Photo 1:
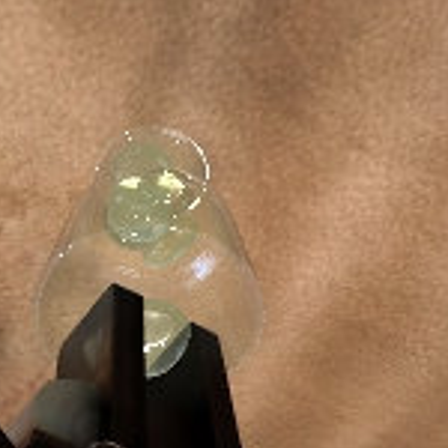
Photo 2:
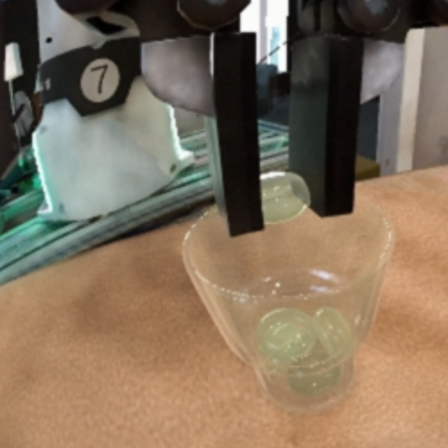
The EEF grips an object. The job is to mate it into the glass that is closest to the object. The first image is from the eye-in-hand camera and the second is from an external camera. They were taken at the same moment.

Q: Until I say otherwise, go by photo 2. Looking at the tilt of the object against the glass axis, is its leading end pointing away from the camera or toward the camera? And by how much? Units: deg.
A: toward, 4°
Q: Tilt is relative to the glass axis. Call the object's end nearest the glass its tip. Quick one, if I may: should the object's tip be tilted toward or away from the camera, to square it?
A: Away
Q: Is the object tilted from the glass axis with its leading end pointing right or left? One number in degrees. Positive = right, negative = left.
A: 2
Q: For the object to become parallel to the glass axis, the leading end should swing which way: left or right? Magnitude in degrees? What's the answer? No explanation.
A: left, 2°
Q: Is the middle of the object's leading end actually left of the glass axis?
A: yes
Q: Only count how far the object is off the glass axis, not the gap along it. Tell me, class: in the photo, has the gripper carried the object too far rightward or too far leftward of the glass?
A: It has carried it too far leftward.
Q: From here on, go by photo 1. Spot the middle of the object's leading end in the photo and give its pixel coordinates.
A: [146, 326]
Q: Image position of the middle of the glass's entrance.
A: [148, 320]
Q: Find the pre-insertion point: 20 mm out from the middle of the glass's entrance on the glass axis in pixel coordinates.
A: [146, 399]
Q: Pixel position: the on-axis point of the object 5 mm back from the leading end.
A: [146, 343]
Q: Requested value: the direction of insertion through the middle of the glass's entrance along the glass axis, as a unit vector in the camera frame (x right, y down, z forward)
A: [-0.01, -0.39, 0.92]
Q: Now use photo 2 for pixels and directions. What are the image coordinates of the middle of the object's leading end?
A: [276, 210]
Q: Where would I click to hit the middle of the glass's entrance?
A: [287, 227]
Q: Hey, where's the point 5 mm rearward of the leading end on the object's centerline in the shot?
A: [273, 190]
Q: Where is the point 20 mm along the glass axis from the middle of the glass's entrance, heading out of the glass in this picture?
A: [281, 145]
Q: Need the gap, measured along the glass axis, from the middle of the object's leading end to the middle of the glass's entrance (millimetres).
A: 4.1 mm
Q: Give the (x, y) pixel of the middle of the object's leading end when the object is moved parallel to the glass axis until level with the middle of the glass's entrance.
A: [278, 226]
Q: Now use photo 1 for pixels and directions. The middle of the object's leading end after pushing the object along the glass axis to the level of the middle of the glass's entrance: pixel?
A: [146, 311]
